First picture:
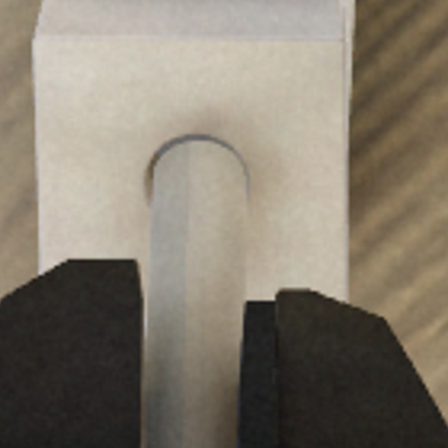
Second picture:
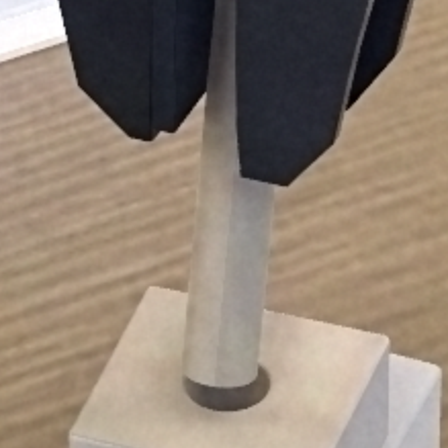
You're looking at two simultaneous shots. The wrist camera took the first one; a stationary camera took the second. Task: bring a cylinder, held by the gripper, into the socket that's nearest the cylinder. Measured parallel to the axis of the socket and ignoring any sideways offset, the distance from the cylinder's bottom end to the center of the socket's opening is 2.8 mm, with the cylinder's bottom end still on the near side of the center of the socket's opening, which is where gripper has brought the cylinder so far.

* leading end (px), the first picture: (199, 177)
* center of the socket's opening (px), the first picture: (196, 182)
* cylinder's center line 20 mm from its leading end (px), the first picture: (196, 310)
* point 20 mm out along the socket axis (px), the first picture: (193, 263)
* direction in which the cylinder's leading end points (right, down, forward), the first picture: [-0.03, -0.60, 0.80]
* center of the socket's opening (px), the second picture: (227, 382)
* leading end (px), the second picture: (219, 371)
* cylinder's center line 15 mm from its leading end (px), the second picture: (230, 252)
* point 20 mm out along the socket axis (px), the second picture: (226, 246)
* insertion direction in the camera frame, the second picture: [0.01, 0.78, 0.62]
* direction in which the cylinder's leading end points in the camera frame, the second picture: [-0.08, 0.91, 0.41]
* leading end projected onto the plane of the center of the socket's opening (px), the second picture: (219, 390)
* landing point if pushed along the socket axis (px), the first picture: (199, 167)
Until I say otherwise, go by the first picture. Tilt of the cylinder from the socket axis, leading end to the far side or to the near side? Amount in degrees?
15° to the near side
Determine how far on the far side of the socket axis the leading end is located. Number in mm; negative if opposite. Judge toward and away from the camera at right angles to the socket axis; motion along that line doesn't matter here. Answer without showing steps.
-1.6
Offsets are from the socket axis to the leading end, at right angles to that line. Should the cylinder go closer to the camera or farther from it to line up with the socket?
Farther
